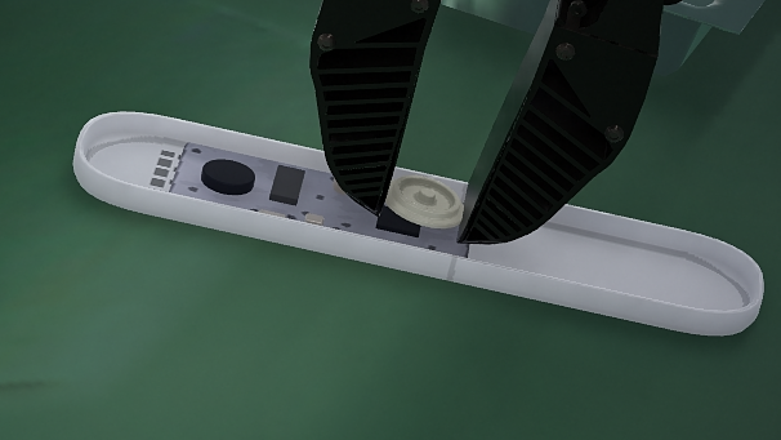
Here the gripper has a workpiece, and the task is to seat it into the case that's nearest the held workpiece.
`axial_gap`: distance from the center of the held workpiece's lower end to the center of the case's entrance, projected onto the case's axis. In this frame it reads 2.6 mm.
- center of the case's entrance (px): [420, 211]

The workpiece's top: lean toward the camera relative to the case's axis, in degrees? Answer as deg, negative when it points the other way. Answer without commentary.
1.2
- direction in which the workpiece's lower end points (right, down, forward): [-0.27, 0.83, 0.48]
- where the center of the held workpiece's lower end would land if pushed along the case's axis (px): [420, 215]
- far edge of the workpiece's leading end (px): [427, 185]
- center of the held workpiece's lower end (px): [423, 205]

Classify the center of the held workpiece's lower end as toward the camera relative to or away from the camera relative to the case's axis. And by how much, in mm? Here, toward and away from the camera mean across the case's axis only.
toward, 2.1 mm

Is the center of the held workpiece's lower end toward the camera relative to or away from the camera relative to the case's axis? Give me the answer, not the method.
toward
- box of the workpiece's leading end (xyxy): [382, 182, 463, 228]

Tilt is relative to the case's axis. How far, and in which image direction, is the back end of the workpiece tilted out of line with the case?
5.5° to the right

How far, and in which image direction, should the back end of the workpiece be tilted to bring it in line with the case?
5.5° to the left
